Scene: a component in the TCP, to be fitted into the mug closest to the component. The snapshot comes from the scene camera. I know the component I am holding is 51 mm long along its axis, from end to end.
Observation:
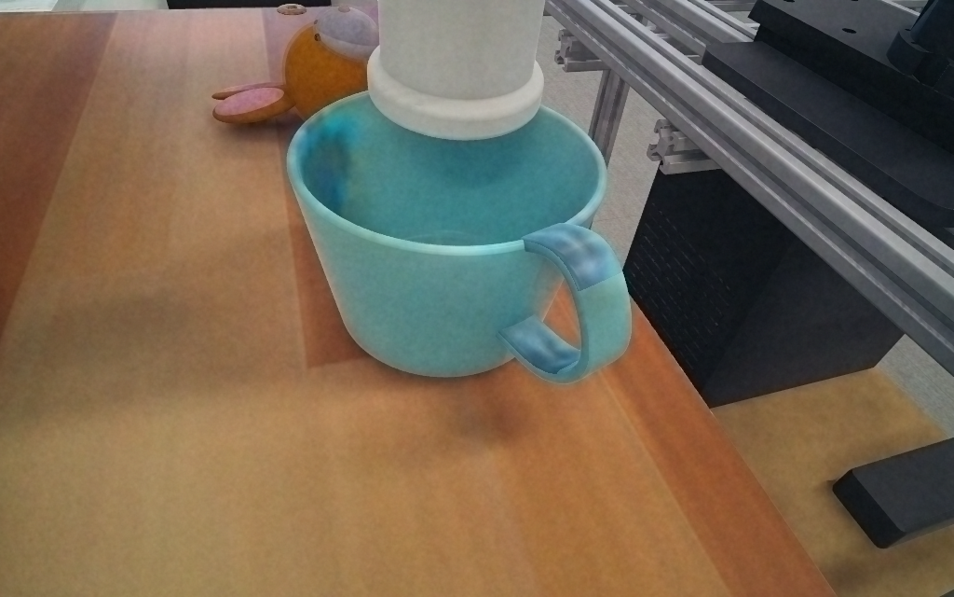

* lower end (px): [455, 93]
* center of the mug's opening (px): [450, 150]
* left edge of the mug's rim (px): [299, 139]
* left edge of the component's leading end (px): [368, 86]
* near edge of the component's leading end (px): [452, 142]
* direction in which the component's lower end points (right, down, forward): [-0.09, 0.65, 0.75]
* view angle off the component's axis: 61°
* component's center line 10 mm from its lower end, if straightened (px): [458, 33]
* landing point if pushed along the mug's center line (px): [452, 150]

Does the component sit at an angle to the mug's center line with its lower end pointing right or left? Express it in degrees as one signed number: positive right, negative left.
-1

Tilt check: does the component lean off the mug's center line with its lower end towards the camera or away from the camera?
away
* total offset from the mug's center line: 0.2 mm
